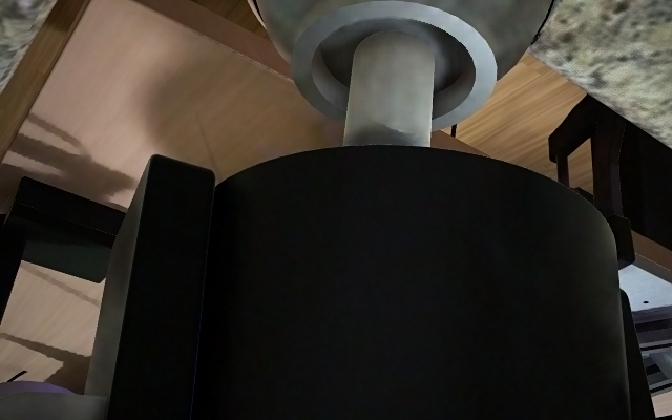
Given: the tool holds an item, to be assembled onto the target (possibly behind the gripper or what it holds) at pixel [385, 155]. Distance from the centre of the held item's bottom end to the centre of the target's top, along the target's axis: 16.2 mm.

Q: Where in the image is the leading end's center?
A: [397, 257]
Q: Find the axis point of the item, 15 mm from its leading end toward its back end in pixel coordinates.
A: [391, 374]
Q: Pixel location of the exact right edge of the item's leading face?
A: [607, 271]
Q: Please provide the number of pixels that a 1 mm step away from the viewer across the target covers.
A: 4.1
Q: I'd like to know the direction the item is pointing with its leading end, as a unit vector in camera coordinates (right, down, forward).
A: [0.09, -0.87, 0.48]
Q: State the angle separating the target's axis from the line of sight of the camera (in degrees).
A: 56°
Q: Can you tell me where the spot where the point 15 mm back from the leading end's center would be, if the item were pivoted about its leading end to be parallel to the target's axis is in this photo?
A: [389, 373]
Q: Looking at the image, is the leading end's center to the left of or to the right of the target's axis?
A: right
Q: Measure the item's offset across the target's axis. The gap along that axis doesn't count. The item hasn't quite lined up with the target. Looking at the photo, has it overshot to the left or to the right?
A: It has overshot to the right.
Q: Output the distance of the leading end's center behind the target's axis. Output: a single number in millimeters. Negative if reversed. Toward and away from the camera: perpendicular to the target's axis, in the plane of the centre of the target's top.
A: -1.6
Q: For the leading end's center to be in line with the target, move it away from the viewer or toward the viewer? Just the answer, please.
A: away
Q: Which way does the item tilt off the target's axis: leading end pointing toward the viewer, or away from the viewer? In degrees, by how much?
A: toward, 1°
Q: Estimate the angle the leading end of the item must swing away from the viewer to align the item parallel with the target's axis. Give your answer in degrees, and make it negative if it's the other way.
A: 1
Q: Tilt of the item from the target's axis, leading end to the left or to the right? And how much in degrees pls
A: left, 1°
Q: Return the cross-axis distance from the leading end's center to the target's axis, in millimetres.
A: 3.1 mm
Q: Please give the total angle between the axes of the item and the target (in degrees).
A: 1°
